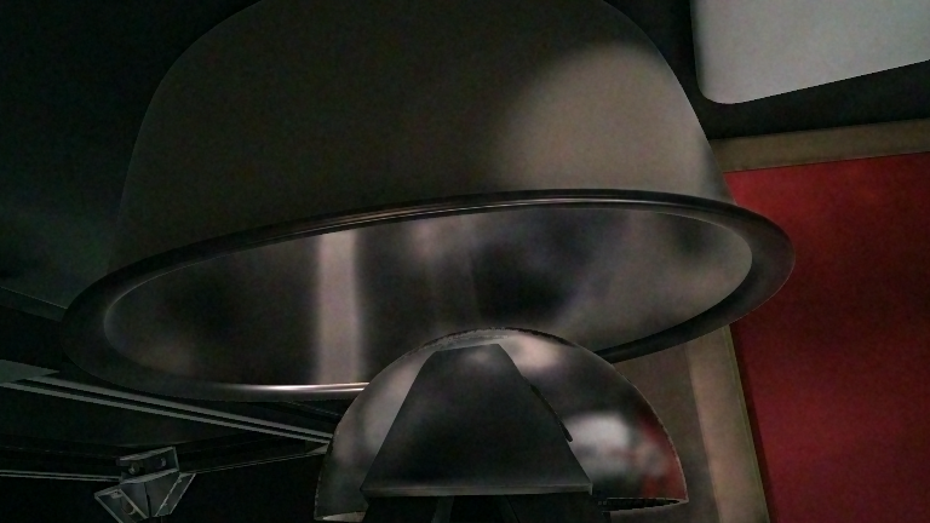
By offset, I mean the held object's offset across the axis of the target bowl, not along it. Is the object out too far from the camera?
No
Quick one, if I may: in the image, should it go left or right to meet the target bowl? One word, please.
left
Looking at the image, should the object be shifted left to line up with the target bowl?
Yes
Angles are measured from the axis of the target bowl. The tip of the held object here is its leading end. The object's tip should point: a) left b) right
a
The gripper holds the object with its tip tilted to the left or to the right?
The tip is tilted to the right.
